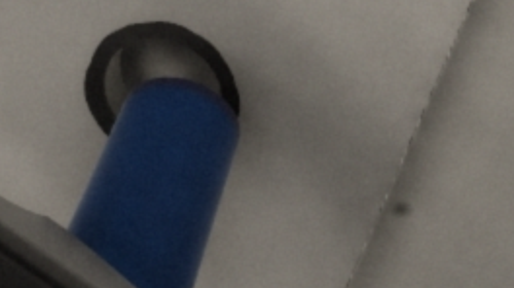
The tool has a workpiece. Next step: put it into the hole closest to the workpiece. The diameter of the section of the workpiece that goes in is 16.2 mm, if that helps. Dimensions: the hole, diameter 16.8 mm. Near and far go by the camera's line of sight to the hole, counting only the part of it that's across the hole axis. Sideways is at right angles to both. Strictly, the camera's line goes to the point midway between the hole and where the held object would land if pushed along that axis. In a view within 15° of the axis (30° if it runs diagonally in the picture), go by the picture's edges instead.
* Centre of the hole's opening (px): (161, 95)
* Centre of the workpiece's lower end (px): (181, 121)
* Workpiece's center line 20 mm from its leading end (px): (139, 233)
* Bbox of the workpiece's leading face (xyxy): [124, 74, 241, 164]
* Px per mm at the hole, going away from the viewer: 6.2
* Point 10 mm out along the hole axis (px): (140, 129)
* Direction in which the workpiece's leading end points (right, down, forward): [0.30, -0.69, 0.66]
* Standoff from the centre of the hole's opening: 4.2 mm
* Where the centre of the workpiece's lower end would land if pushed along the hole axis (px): (189, 107)
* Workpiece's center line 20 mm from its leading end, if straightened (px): (138, 201)
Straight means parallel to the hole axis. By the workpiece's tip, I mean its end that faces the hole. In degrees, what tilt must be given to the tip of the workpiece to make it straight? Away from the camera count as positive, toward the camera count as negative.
+13°
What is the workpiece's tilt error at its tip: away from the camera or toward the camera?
The tip is off by 13° toward the camera.
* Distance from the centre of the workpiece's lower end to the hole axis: 4.3 mm
